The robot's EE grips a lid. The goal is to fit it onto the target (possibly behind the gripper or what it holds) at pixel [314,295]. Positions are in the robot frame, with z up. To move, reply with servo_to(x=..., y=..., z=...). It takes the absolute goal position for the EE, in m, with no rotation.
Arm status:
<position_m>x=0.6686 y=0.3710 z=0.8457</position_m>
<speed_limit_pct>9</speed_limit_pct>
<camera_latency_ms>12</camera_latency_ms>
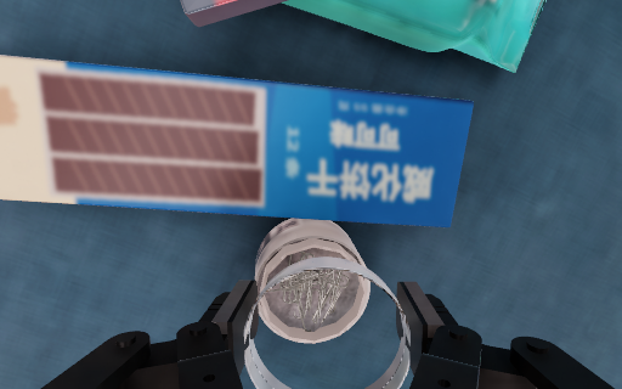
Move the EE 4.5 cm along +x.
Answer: servo_to(x=0.7136, y=0.3710, z=0.8457)
